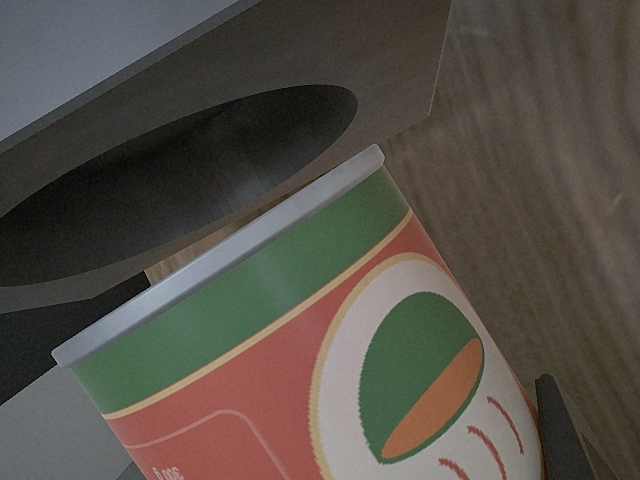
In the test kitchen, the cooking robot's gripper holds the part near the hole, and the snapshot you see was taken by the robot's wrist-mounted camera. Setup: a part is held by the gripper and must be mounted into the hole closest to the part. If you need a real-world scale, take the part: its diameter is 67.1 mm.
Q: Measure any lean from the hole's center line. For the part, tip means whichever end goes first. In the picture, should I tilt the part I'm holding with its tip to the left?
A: No
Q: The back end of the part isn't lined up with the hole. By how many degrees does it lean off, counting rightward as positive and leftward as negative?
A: +7°
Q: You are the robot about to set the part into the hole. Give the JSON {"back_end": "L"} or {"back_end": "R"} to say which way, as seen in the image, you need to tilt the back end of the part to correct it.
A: {"back_end": "L"}
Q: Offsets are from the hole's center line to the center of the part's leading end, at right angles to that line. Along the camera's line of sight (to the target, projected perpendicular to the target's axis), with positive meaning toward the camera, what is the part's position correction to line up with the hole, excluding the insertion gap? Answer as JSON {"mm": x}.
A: {"mm": 7.4}
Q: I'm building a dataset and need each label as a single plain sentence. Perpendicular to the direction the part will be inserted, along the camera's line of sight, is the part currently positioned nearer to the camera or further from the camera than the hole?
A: It is positioned further from the camera.
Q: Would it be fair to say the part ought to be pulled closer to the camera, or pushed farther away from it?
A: pulled
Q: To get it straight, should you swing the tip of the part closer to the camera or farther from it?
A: farther
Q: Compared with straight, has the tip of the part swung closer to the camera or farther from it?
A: closer
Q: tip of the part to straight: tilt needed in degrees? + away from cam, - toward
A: +8°
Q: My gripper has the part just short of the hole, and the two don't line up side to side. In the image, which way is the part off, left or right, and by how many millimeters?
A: Right, 2.4 mm
